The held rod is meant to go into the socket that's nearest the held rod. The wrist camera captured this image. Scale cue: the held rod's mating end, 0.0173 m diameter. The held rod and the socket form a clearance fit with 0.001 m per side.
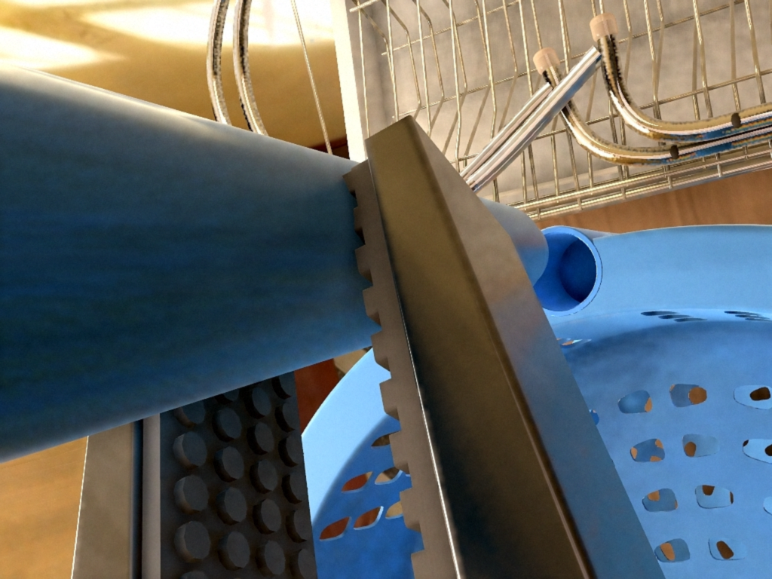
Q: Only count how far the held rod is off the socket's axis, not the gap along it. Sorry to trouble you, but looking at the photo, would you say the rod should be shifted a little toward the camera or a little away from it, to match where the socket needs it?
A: toward
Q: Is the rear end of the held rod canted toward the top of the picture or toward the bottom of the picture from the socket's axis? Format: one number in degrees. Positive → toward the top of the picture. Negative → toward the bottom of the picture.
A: -1
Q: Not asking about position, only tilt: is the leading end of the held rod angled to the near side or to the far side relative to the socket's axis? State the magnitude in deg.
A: Far side, 13°
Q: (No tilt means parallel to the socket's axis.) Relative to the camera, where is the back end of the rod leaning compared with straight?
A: Toward the camera
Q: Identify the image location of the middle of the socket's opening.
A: [557, 271]
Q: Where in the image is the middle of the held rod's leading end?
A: [512, 253]
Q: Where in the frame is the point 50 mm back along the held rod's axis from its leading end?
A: [454, 254]
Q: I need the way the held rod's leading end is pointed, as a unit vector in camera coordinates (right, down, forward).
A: [0.36, -0.05, 0.93]
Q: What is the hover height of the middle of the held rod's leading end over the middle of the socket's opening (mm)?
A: 16.7 mm
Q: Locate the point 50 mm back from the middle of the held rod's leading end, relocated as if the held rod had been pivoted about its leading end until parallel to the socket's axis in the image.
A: [397, 251]
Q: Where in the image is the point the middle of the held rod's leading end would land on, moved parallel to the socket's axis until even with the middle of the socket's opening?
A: [539, 254]
